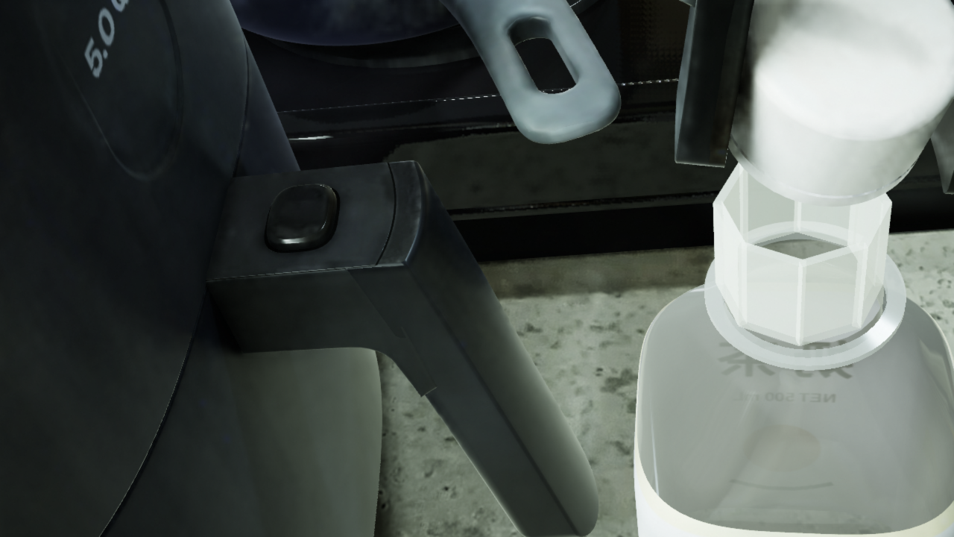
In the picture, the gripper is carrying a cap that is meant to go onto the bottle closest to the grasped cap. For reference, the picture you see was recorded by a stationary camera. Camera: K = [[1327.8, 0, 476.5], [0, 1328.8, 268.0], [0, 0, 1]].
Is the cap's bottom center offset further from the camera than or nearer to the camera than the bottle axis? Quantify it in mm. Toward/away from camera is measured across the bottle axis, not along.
9.1 mm further

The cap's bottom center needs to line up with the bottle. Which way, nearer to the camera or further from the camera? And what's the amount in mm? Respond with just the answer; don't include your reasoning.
9.1 mm nearer
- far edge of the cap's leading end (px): (829, 23)
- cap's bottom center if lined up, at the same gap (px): (801, 154)

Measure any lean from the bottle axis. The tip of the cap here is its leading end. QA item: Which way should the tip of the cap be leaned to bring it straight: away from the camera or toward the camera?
The tip should be leaned 21° toward the camera.
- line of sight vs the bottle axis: 45 degrees
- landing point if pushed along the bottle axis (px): (817, 160)
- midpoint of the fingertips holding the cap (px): (828, 149)
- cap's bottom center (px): (819, 113)
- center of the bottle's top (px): (800, 201)

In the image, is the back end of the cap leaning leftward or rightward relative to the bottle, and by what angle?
Rightward, 11°

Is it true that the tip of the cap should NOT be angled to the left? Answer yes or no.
yes

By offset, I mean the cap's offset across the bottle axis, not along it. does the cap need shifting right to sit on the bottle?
no

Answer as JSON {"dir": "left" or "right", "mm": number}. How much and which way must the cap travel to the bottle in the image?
{"dir": "left", "mm": 2.4}
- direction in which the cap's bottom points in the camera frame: [0.03, 0.35, 0.93]
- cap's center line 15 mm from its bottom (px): (842, 64)
